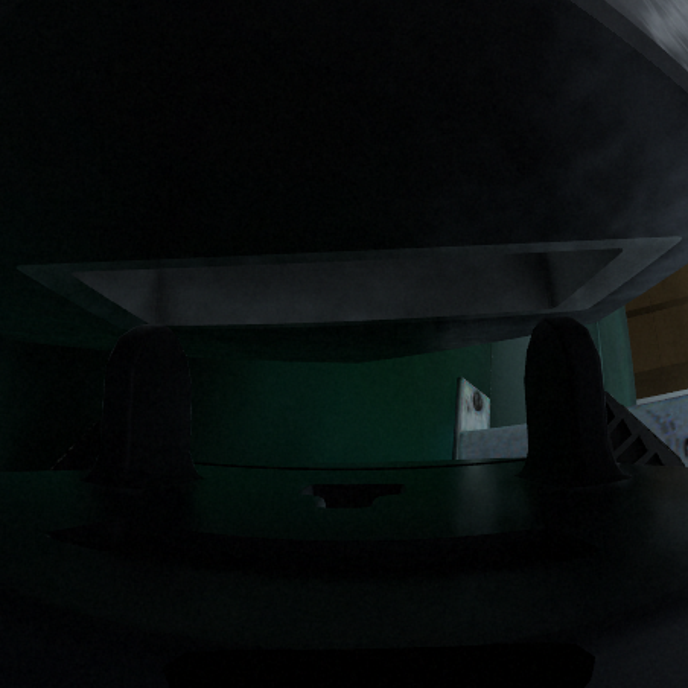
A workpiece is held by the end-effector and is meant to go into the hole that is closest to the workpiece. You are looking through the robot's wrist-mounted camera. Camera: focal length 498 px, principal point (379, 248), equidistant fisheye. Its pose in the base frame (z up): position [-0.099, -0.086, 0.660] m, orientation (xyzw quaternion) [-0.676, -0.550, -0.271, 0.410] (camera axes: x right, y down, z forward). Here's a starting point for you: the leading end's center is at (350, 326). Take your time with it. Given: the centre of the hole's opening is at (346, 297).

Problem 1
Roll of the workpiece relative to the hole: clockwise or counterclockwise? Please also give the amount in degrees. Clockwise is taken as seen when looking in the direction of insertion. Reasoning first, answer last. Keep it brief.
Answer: Across its leading end, its midline runs from (144, 326) to (566, 317)
Matched to the hole, that would run from (142, 325) to (564, 318)
So it's rolled about 1° counterclockwise
Answer: counterclockwise, 1°
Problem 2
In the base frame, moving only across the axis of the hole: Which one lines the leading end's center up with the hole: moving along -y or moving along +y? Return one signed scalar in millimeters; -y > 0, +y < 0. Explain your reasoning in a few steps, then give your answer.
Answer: Move right ≈ -0.3 mm, along [0.22, 0.58, 0.79]
Move to the far side ≈ -3.4 mm, along [0.28, 0.74, -0.62]
y: -0.3 × 0.58 + -3.4 × 0.74 = -2.7 mm
Answer: 2.7
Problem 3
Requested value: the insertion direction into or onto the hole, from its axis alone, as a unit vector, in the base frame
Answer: [-0.94, 0.35, 0.00]
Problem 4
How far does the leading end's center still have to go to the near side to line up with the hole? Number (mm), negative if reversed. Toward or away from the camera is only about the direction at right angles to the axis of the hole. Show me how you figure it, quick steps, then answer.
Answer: Leading end at (350, 326), hole at (346, 297)
Gap along the axis ≈ 3.4 mm
Pushed straight in, it lands at (349, 303)
Its miss has a component of 6.8 px to the far side
Scale that way ≈ 2.02 px/mm
Offset = 6.8 / 2.02 = 3.4 mm
Answer: 3.4
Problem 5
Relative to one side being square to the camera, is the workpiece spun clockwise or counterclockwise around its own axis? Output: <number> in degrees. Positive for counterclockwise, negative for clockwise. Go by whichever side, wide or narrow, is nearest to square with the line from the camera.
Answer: 4
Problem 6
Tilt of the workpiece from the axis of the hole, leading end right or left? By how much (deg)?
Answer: right, 2°
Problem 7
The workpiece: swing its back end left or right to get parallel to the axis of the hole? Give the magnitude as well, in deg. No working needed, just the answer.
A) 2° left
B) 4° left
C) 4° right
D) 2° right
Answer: D
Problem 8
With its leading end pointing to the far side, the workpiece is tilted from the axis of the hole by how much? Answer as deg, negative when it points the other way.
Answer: 0
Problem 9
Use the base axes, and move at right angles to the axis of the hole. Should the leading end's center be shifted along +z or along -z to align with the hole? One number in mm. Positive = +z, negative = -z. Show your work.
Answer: Move right ≈ -0.3 mm, along [0.22, 0.58, 0.79]
Move to the far side ≈ -3.4 mm, along [0.28, 0.74, -0.62]
z: -0.3 × 0.79 + -3.4 × -0.62 = 1.9 mm
Answer: 1.9
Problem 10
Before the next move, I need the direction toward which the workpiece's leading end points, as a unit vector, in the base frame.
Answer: [-0.93, 0.36, 0.03]
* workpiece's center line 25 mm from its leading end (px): (352, 506)
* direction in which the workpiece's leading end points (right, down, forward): [-0.02, -0.93, 0.37]
